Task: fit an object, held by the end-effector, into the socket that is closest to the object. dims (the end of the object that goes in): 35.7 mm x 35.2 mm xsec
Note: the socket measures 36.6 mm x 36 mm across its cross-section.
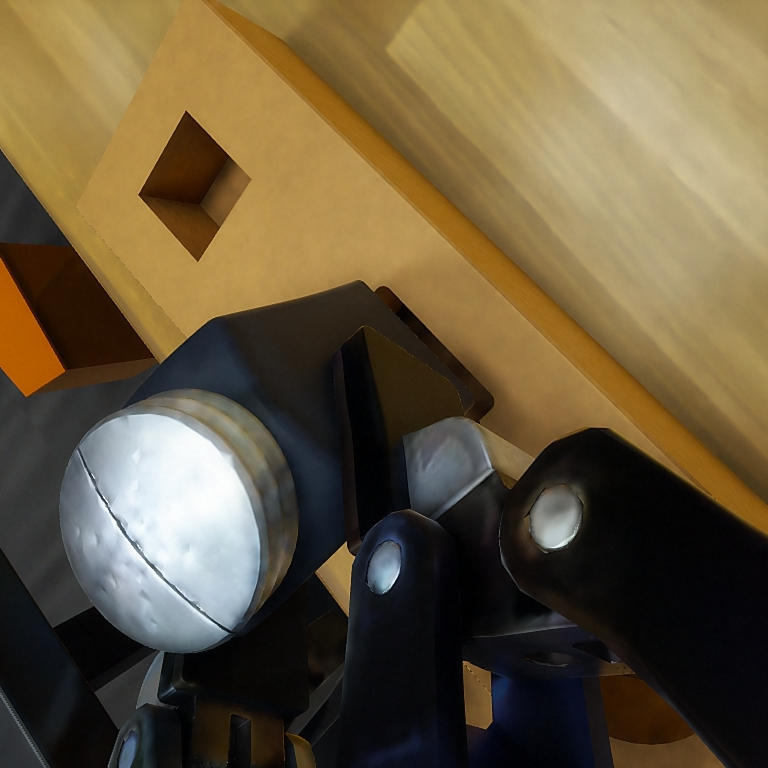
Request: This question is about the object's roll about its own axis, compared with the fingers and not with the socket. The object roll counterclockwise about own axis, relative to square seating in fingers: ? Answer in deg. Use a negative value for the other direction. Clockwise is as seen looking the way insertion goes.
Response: +4
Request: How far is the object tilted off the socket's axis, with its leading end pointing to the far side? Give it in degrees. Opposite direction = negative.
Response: +3
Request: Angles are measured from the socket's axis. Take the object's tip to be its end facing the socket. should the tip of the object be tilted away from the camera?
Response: no
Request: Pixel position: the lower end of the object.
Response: (364, 393)
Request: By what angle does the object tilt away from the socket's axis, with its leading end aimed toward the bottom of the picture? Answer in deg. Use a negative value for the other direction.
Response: -7
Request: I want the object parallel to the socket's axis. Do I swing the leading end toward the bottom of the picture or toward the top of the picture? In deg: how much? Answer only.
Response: 7° down
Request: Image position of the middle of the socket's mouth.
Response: (385, 398)
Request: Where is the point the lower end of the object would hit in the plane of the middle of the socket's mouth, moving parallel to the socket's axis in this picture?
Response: (378, 388)
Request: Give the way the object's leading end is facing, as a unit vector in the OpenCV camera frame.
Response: [0.35, -0.24, 0.91]
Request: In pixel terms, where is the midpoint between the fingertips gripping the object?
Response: (316, 435)
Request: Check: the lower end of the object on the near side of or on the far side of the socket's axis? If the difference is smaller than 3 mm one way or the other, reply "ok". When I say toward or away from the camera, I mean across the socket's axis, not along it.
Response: ok
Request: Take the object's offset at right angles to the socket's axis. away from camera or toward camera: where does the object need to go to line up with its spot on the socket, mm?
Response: toward camera, 0.8 mm
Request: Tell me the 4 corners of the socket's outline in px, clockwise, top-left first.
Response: (381, 280), (498, 401), (389, 509), (289, 394)
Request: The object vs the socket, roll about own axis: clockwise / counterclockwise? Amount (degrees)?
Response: 2° clockwise
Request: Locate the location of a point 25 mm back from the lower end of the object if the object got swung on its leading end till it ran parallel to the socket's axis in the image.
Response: (299, 415)
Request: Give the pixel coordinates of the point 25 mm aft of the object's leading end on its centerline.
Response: (311, 428)
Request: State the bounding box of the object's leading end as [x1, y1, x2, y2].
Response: [262, 274, 480, 501]
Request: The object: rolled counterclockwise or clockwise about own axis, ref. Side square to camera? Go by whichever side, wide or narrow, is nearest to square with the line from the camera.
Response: counterclockwise
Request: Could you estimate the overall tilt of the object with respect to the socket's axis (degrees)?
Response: 7
